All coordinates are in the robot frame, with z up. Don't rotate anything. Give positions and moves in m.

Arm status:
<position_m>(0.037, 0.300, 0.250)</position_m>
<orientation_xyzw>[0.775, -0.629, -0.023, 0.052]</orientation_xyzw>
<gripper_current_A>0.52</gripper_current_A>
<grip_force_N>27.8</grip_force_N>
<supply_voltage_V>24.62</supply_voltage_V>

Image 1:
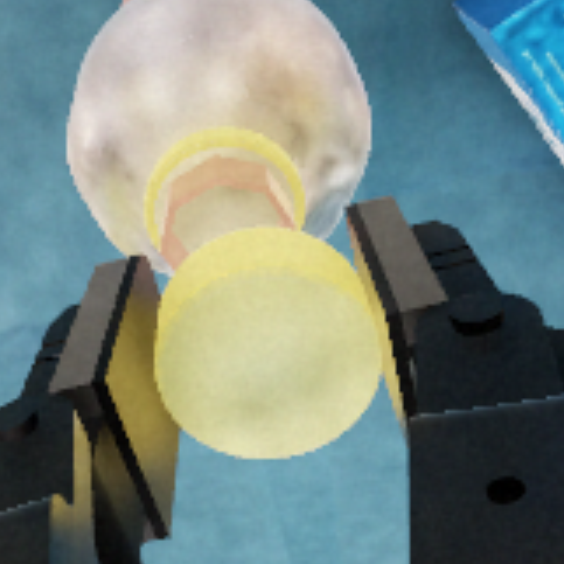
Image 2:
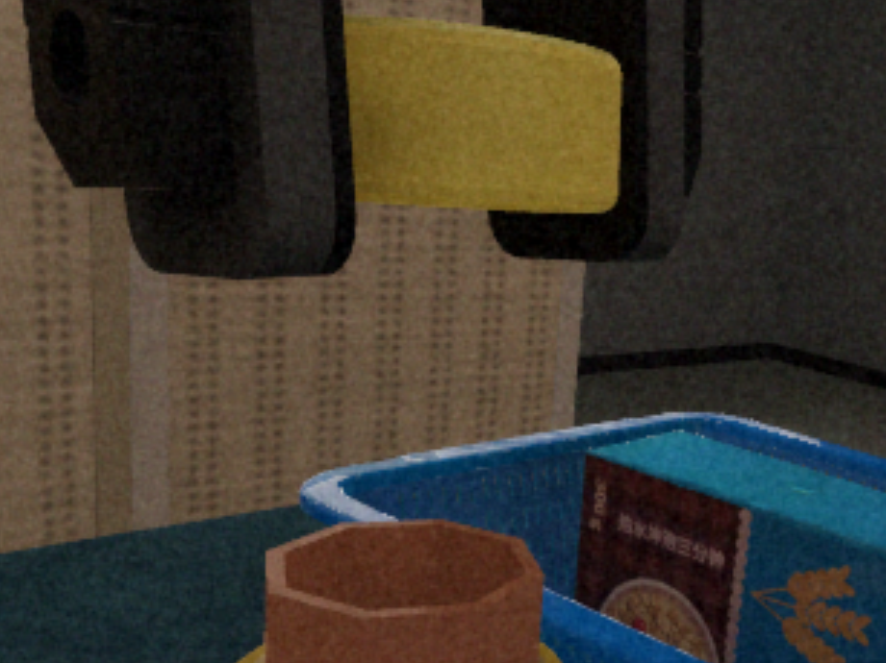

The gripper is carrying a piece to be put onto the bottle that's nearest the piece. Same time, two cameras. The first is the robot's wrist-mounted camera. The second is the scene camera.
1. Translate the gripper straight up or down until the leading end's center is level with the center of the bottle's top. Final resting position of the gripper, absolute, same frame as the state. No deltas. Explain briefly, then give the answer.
Now at (0.037, 0.300, 0.250)
Move by (0.000, 0.000, -0.032)
x: 0.037 + 0.000 = 0.037
y: 0.300 + 0.000 = 0.300
z: 0.250 - 0.032 = 0.218
Answer: (0.037, 0.300, 0.218)
